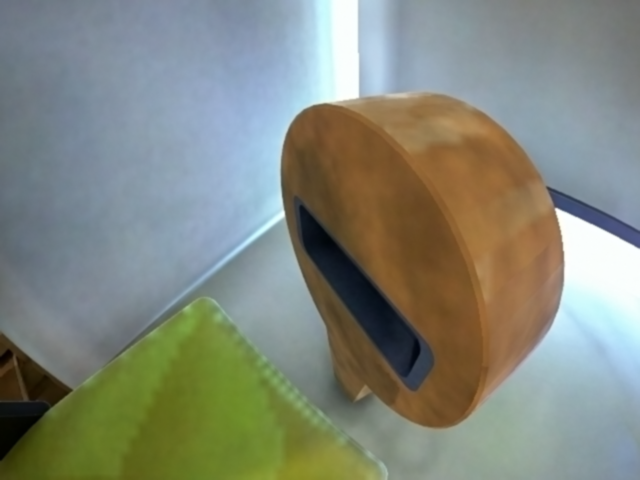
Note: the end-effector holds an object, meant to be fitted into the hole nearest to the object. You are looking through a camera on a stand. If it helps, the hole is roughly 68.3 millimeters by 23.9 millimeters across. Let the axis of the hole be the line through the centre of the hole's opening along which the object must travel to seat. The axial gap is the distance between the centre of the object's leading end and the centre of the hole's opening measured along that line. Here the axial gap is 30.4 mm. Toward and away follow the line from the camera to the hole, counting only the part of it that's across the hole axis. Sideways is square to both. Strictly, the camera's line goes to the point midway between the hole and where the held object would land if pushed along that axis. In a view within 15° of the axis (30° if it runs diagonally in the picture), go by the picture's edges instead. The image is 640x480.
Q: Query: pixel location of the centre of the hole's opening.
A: x=346, y=282
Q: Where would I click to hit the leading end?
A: x=288, y=384
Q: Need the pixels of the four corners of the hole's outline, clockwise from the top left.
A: x=298, y=200, x=424, y=345, x=404, y=382, x=303, y=247
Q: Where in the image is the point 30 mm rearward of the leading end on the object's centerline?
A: x=199, y=455
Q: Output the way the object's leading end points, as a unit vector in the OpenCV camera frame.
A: [0.70, -0.52, 0.48]
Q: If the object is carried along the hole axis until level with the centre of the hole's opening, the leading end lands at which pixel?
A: x=387, y=333
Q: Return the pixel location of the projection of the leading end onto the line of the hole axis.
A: x=257, y=321
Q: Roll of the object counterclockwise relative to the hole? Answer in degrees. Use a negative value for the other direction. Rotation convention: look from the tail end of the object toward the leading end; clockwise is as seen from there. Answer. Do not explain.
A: -1
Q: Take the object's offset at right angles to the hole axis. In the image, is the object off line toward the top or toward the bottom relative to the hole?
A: Toward the bottom
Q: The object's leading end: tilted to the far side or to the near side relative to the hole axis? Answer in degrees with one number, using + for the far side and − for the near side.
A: 6
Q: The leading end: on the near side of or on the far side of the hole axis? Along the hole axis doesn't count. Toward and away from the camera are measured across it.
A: Near side
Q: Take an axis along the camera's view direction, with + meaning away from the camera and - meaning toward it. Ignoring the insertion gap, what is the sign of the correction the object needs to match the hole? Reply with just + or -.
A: +
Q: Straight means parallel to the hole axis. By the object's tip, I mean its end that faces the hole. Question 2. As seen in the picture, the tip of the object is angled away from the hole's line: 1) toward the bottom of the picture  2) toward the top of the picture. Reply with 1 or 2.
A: 2
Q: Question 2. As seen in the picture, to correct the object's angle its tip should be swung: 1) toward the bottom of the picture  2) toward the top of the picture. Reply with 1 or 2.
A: 1
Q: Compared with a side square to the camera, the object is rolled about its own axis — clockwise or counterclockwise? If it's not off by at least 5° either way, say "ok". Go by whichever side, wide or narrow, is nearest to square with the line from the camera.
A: Counterclockwise
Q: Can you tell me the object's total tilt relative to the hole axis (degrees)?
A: 17°
